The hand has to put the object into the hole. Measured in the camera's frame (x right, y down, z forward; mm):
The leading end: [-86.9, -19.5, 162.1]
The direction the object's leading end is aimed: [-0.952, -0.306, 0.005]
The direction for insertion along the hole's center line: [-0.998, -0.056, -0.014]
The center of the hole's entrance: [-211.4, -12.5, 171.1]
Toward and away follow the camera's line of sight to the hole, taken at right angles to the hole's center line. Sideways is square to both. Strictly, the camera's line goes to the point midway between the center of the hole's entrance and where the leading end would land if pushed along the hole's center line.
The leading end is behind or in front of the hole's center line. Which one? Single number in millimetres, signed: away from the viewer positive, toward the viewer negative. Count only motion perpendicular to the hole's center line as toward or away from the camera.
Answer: -10
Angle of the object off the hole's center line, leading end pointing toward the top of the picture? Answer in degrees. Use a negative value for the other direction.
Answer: 15
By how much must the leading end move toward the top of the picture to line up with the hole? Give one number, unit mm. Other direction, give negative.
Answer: -14
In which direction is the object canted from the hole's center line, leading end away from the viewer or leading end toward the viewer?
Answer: away
